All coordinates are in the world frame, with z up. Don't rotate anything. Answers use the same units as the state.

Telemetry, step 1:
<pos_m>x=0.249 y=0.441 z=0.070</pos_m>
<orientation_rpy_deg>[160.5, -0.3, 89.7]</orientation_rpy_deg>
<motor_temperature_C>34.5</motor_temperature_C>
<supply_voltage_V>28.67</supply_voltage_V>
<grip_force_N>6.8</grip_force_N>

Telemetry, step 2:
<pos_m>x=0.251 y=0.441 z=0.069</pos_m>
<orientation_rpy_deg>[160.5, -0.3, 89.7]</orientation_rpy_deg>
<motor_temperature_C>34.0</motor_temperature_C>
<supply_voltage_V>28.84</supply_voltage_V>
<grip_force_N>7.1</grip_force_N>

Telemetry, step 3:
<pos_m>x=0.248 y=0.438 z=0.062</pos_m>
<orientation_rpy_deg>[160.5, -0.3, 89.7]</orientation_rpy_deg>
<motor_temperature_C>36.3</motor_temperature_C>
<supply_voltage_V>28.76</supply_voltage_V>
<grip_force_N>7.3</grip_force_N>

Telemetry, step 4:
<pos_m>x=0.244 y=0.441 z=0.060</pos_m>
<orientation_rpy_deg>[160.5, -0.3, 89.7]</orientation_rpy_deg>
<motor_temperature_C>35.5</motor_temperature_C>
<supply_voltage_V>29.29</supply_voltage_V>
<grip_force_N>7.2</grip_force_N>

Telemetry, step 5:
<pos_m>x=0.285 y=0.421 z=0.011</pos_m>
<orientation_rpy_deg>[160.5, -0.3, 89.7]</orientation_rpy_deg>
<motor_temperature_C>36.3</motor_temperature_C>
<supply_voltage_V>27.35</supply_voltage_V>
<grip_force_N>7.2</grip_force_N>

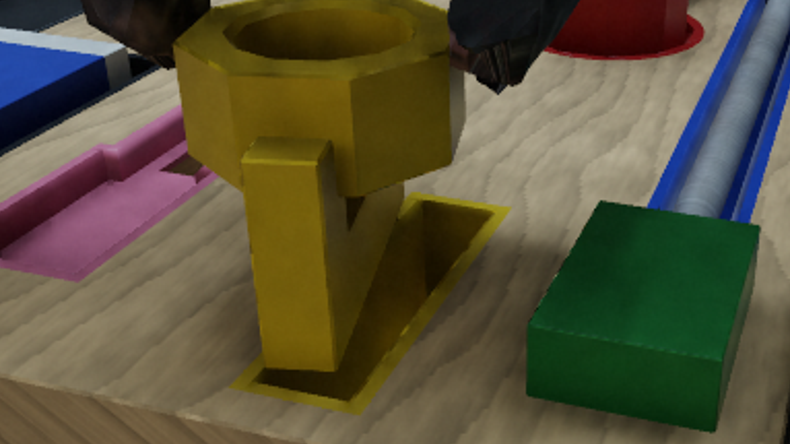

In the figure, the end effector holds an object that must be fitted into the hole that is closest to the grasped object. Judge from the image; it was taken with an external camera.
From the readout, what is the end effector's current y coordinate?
0.421 m
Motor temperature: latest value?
36.3 C
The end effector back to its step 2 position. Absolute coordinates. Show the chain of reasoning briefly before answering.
Now at x=0.285 y=0.421 z=0.011
Move by x=-0.034 y=0.020 z=0.058
x: 0.285 - 0.034 = 0.251
y: 0.421 + 0.020 = 0.441
z: 0.011 + 0.058 = 0.069
=> x=0.251 y=0.441 z=0.069
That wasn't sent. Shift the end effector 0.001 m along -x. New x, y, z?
x=0.284 y=0.421 z=0.011
